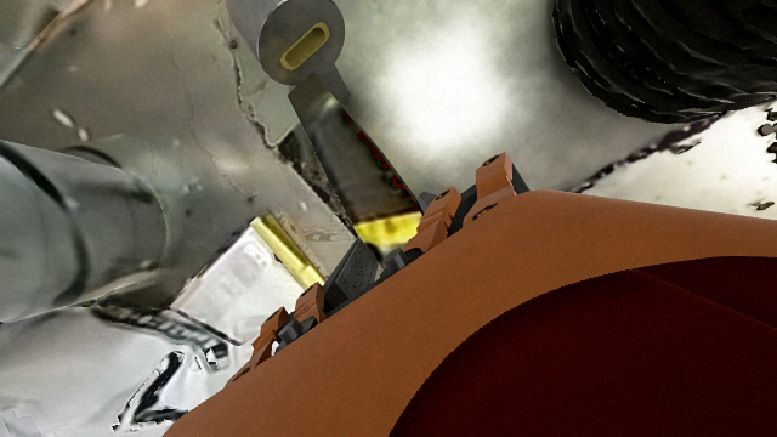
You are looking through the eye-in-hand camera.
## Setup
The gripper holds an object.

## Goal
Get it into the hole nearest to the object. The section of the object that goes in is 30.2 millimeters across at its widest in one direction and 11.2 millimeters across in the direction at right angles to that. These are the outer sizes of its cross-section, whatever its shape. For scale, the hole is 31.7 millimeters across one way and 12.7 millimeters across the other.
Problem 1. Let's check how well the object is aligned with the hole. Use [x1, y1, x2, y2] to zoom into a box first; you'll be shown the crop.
[170, 0, 420, 250]
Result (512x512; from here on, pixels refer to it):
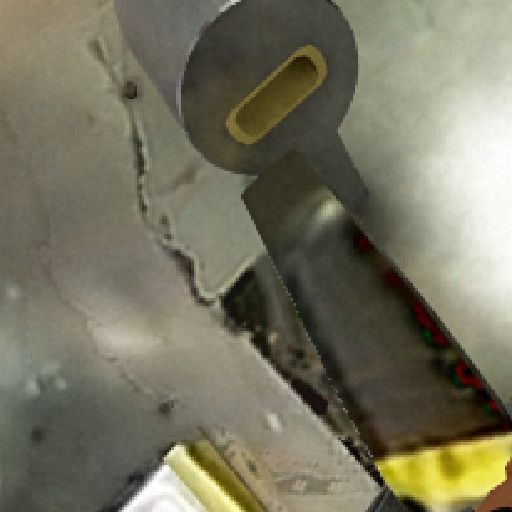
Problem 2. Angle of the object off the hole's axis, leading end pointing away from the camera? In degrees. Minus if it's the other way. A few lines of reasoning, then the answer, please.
Leading end at (274, 178)
50 mm back along its center line: (345, 290)
If it were straight, that would be at (351, 294)
The difference has a component of 6.1 px toward the camera
At about 1.23 px/mm, that's 6.1 / 1.23 = 5.0 mm
Its rear end leans asin(5.0 / 50) = 6° that way, so its leading end points away from the camera
Answer: 6
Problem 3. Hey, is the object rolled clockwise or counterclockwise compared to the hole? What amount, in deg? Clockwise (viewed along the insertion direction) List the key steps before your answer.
Across its leading end, its midline runs from (245, 204) to (304, 152)
Matched to the hole, that would run from (245, 204) to (304, 152)
So it's rolled about 0°
Answer: 0°
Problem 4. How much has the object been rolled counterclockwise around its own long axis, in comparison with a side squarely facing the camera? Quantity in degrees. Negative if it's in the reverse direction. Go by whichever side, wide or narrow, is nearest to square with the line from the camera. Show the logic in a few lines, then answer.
Across its leading end, its midline runs from (245, 204) to (304, 152)
Square to the camera, that would run from (241, 200) to (307, 157)
So it's rolled about 10° counterclockwise
Answer: 10
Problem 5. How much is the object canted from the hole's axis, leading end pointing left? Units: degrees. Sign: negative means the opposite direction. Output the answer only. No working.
-1
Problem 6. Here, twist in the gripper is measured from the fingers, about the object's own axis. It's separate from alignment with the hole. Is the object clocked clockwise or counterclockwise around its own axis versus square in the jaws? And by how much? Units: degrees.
0°
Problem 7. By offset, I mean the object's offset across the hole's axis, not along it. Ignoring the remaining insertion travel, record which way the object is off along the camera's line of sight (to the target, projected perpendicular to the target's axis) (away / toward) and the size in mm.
Away, 12.7 mm
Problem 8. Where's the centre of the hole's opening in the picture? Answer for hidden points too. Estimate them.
(277, 97)
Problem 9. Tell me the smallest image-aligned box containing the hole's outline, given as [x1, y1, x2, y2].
[234, 55, 318, 136]
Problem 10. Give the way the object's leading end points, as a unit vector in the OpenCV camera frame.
[-0.54, -0.83, 0.13]
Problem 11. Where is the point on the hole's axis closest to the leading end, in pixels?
(297, 127)
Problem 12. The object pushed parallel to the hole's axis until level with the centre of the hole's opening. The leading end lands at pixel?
(256, 151)
